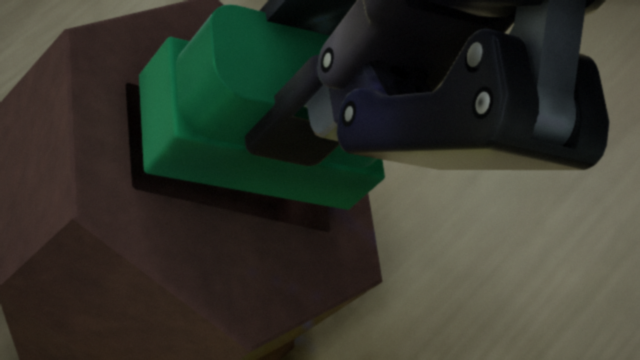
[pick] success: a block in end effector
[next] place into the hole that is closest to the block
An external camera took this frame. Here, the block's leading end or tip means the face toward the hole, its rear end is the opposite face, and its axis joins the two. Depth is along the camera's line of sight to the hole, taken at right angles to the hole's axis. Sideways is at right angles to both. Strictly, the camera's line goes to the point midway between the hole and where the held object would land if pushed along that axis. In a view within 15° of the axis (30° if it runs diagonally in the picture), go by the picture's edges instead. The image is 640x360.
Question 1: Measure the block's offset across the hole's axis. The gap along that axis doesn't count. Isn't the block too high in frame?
Yes
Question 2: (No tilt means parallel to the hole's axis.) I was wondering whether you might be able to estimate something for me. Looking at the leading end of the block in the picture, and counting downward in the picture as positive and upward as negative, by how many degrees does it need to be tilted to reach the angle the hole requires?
-4°
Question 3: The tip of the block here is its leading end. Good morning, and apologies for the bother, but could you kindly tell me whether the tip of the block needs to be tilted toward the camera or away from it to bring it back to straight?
Toward
